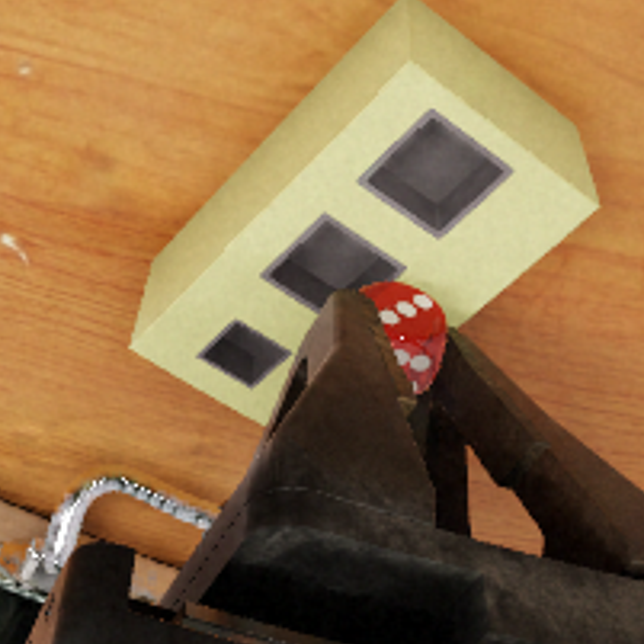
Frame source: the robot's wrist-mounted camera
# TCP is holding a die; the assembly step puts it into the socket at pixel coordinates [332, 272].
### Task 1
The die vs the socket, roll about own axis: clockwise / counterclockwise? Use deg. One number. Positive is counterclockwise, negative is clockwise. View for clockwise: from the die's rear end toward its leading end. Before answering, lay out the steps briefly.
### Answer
Across its leading end, its midline runs from [350, 302] to [428, 322]
Matched to the socket, that would run from [357, 292] to [421, 332]
So it's rolled about 21° counterclockwise
Answer: 21
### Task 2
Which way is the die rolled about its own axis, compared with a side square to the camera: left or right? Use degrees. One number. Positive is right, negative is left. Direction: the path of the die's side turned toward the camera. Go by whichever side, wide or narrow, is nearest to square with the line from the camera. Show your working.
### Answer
Across its leading end, its midline runs from [350, 302] to [428, 322]
Square to the camera, that would run from [347, 315] to [431, 310]
So it's rolled about 22° right
Answer: 22
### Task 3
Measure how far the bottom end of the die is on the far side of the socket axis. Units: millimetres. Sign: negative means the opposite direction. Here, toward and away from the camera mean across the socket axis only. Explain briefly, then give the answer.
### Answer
Leading end at [389, 312], socket at [332, 272]
Gap along the axis ≈ 16.7 mm
Pushed straight in, it lands at [388, 257]
Its miss has a component of 16.1 px towards the camera
Scale that way ≈ 3.83 px/mm
Offset = 16.1 / 3.83 = 4.2 mm
Answer: -4.2
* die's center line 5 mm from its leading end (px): [390, 330]
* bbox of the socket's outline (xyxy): [267, 219, 398, 321]
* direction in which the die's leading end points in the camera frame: [-0.07, -0.47, 0.88]
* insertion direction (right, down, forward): [-0.04, -0.49, 0.87]
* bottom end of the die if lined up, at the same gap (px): [329, 327]
